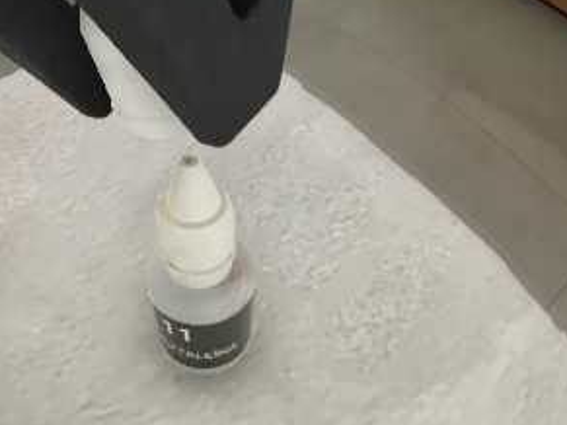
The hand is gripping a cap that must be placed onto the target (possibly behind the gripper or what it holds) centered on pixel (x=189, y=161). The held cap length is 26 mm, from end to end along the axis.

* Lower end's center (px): [184, 97]
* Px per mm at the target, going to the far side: 4.5
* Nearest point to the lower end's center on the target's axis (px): [183, 96]
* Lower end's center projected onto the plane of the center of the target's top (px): [190, 162]

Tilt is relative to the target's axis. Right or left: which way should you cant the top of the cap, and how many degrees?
Right, 12 degrees

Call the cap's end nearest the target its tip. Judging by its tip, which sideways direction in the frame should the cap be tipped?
Left

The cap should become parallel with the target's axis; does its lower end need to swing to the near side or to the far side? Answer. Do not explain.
Far side
